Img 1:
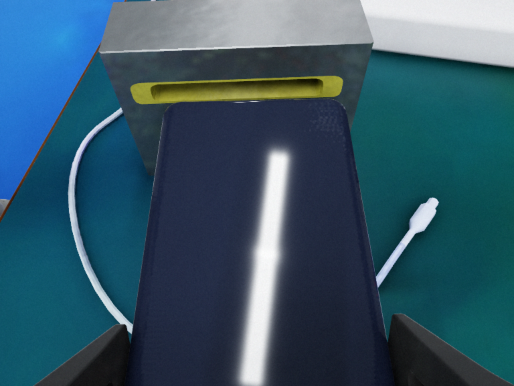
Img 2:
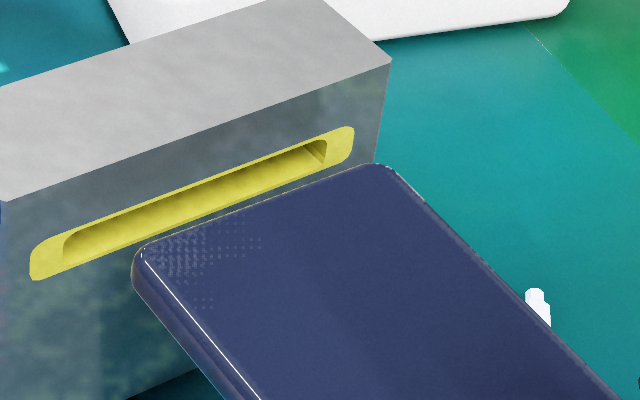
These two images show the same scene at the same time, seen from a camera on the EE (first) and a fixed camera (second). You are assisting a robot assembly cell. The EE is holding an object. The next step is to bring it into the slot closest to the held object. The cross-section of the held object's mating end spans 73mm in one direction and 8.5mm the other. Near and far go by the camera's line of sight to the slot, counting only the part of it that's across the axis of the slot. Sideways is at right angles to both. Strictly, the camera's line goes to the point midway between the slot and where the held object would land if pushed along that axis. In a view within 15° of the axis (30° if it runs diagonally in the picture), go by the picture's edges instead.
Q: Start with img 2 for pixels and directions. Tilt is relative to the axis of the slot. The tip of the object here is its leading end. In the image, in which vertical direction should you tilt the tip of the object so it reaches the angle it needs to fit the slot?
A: Down
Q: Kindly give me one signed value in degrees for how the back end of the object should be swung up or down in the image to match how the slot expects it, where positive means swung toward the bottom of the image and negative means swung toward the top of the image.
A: -3°
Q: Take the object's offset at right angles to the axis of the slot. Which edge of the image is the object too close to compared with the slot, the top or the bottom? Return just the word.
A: top
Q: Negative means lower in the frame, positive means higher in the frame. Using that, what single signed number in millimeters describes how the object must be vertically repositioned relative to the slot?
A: -7.0 mm
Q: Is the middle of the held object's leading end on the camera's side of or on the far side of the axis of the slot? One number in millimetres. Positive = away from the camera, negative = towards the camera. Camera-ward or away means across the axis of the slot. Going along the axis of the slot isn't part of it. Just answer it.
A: 2.7
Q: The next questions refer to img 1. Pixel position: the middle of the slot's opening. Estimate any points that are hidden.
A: x=237, y=90
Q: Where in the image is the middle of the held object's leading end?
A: x=254, y=105
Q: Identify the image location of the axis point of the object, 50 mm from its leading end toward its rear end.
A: x=256, y=212
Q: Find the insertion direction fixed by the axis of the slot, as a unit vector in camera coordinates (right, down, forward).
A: [-0.04, -0.83, 0.56]
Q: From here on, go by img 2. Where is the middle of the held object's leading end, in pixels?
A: x=255, y=211
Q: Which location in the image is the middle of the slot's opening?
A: x=200, y=199
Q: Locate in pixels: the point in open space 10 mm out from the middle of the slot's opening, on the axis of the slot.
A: x=224, y=224
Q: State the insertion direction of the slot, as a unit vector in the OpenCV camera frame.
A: [-0.60, -0.57, 0.56]
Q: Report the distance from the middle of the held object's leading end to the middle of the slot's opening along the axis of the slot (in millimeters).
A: 11.6 mm
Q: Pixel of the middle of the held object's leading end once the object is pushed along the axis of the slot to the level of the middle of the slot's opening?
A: x=226, y=182
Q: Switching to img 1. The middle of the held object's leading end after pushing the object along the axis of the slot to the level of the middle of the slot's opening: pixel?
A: x=253, y=85
